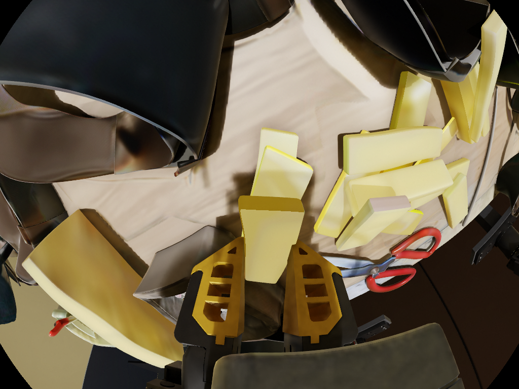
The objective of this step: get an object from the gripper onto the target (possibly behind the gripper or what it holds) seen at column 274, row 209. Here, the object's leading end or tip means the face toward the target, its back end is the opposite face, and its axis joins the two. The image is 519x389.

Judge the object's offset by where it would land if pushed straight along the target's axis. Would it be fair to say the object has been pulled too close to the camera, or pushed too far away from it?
pushed
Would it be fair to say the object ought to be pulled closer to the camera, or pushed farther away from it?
pulled
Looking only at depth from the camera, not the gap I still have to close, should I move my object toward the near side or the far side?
Toward the near side.
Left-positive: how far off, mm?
9 mm
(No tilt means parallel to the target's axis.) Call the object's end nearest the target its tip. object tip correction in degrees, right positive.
-5.5
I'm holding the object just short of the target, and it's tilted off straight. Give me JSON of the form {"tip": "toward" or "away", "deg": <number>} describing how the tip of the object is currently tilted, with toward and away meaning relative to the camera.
{"tip": "toward", "deg": 12.7}
